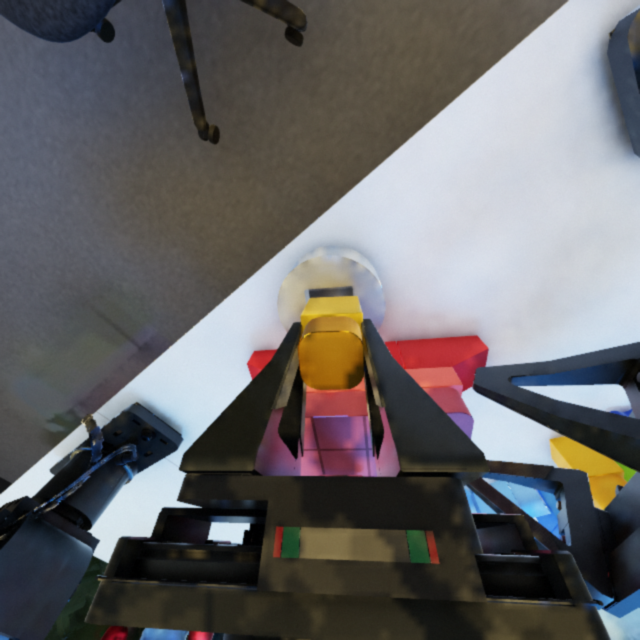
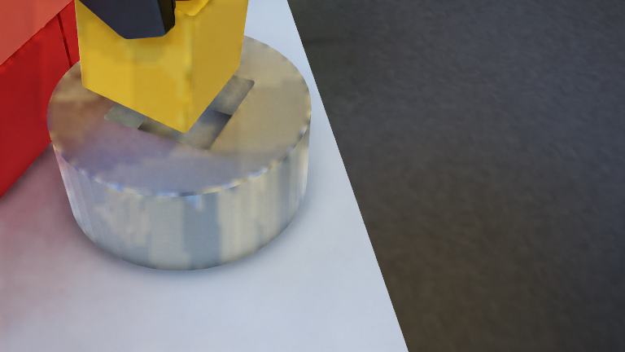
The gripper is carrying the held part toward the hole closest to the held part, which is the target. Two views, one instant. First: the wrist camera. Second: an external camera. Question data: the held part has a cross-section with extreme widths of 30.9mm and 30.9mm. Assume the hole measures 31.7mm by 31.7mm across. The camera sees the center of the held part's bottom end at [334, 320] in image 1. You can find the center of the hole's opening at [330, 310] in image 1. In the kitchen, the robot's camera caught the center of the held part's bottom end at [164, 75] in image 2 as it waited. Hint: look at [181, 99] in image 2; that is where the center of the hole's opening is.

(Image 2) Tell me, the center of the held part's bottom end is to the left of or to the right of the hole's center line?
Left
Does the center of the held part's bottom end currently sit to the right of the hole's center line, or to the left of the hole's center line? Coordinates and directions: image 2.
Left
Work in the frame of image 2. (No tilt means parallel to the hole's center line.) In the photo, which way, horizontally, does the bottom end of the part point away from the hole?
Left
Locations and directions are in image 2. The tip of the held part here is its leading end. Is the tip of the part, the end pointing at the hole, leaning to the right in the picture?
No
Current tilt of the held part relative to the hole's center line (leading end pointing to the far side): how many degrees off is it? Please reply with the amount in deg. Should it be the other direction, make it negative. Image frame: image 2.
6
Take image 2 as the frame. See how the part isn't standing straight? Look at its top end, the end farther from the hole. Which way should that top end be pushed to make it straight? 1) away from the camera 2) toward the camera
1
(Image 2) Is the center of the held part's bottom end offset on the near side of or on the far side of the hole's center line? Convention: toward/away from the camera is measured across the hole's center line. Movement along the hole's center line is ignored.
Near side
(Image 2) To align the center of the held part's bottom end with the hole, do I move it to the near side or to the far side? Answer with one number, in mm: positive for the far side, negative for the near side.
0.7
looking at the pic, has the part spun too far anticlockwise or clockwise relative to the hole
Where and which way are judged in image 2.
clockwise
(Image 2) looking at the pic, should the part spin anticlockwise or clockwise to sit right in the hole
anticlockwise
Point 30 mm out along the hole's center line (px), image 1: [327, 332]
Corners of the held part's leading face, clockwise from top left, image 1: [308, 297], [358, 295], [358, 341], [312, 342]
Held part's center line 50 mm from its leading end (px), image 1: [331, 353]
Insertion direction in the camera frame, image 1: [0.09, -0.46, 0.88]
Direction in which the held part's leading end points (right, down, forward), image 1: [0.08, -0.31, 0.95]
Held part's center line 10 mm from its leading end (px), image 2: [164, 47]
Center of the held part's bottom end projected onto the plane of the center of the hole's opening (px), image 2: [167, 102]
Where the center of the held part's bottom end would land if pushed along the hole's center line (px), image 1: [334, 313]
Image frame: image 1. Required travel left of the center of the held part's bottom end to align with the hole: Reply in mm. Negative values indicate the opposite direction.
3.3
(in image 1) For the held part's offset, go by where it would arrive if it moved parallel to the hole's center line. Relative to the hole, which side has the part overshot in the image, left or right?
Right
